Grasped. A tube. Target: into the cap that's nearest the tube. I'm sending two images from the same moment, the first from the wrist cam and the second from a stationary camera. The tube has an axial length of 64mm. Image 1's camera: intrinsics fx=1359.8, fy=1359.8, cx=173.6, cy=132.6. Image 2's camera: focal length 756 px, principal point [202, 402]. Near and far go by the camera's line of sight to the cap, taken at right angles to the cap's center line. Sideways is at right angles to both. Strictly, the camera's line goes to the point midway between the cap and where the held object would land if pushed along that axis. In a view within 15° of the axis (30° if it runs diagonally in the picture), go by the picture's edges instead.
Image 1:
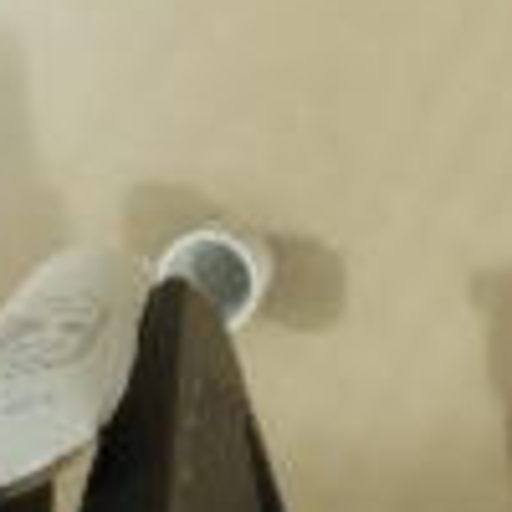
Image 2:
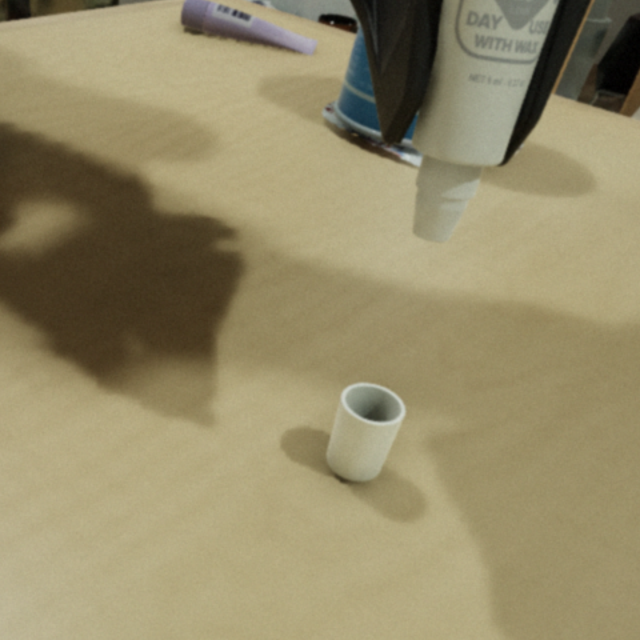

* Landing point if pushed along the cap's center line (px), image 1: [207, 234]
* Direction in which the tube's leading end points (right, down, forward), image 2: [-0.12, 0.82, 0.55]

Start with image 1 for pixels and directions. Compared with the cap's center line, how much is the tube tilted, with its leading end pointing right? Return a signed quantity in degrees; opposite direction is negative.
-1

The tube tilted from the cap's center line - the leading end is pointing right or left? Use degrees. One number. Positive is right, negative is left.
-1

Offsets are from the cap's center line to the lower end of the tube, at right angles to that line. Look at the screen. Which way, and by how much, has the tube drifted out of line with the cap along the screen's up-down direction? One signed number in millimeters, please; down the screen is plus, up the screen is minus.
-7.0 mm

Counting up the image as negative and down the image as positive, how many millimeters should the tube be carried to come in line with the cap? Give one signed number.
+7.0 mm
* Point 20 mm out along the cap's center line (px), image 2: [396, 331]
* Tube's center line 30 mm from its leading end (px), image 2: [481, 63]

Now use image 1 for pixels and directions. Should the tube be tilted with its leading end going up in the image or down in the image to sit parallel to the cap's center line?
Down
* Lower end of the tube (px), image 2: [429, 237]
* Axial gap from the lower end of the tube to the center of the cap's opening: 45.5 mm
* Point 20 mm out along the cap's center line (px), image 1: [179, 306]
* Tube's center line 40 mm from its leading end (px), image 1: [29, 400]
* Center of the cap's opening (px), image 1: [207, 283]
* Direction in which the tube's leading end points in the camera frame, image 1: [0.19, -0.14, 0.97]
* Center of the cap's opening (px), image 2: [373, 403]
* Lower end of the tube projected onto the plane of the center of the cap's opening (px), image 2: [368, 421]
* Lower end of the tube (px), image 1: [132, 282]
